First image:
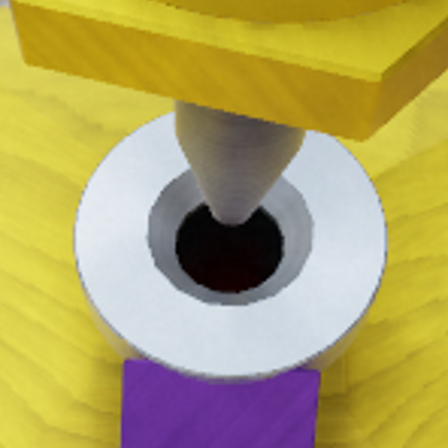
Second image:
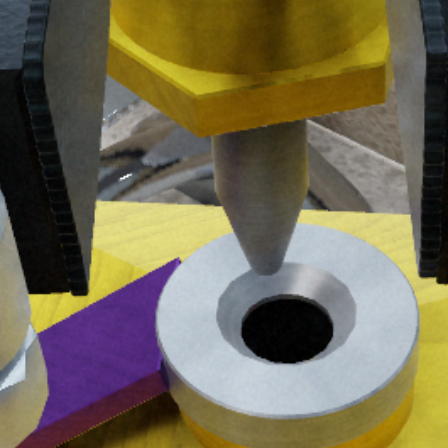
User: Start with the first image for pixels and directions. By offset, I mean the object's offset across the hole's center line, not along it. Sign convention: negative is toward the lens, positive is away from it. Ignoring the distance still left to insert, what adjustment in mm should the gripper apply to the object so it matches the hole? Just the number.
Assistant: 1.9
